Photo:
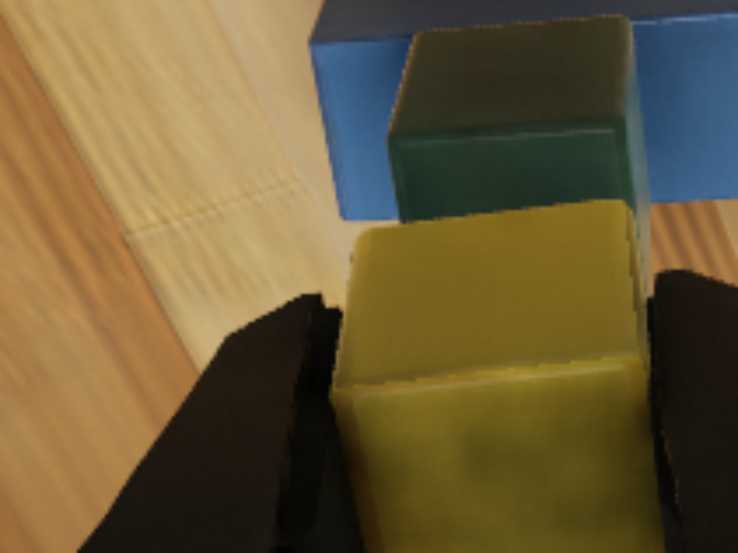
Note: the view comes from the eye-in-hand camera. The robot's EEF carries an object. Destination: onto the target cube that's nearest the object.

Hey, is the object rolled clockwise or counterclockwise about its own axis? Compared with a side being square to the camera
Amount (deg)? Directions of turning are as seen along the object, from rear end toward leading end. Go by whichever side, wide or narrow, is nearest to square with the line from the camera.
9° counterclockwise

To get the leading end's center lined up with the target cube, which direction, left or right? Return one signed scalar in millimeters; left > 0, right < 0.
+0.4

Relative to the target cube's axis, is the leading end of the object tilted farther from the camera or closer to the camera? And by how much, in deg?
1° farther

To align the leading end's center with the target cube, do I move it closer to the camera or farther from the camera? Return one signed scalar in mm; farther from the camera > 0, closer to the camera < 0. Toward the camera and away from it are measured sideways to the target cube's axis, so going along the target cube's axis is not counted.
+3.6

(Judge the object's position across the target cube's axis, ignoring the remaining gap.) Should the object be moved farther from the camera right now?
Yes

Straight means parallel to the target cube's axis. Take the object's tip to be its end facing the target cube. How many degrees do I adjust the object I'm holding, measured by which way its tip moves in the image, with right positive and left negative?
4°
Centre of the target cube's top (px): [518, 238]
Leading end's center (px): [511, 328]
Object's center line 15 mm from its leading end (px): [510, 412]
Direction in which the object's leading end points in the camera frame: [0.02, -0.41, 0.91]
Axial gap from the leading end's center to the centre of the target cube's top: 23.7 mm
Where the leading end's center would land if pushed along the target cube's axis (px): [524, 213]
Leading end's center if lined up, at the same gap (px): [504, 354]
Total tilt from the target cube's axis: 4°
